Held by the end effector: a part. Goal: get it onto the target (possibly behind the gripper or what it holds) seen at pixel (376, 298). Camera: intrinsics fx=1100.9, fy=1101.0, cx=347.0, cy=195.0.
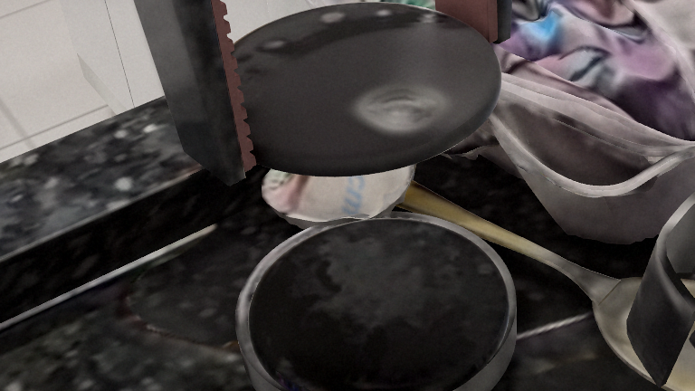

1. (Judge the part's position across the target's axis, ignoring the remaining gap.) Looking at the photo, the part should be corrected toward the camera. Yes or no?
Yes
